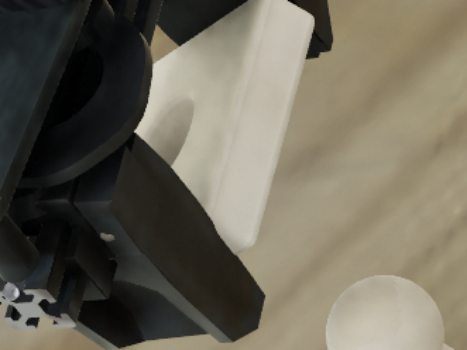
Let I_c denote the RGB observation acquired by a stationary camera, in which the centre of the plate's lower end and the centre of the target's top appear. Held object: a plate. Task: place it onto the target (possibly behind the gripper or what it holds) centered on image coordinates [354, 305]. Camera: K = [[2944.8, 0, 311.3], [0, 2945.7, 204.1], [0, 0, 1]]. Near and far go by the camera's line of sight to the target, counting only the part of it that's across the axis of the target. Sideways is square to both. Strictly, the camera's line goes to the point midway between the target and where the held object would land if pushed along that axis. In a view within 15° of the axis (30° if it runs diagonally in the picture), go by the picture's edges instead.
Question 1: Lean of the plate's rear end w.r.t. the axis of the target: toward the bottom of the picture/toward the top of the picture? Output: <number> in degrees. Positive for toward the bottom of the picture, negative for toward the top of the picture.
+14.1

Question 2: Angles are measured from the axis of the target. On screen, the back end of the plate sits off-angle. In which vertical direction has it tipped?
Down

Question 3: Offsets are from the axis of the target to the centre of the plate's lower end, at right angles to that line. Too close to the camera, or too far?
Too far.

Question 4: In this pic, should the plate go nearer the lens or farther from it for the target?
Nearer

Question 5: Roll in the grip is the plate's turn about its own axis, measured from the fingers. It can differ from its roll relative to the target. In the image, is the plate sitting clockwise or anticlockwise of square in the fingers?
clockwise

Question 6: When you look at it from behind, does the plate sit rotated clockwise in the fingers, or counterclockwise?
clockwise

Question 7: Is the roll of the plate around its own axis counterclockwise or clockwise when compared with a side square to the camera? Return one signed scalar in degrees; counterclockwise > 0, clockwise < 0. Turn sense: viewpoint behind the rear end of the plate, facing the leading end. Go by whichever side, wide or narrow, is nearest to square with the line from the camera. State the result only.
+32.0

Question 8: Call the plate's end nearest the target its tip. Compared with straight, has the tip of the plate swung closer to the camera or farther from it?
closer

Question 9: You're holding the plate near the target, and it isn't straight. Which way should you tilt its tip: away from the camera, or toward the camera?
away

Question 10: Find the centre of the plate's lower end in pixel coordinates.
x=211, y=175

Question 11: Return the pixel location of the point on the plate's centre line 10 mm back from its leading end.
x=160, y=147

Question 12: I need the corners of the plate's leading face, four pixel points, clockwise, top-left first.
x=169, y=111, x=320, y=14, x=259, y=247, x=106, y=330

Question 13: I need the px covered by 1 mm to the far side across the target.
4.0

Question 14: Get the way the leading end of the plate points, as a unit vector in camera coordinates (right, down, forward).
[0.80, 0.44, 0.40]

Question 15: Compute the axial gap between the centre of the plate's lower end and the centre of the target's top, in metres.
0.0363 m

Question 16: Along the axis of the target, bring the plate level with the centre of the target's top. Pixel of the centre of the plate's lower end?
x=334, y=291

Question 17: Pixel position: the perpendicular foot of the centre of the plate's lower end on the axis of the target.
x=231, y=188
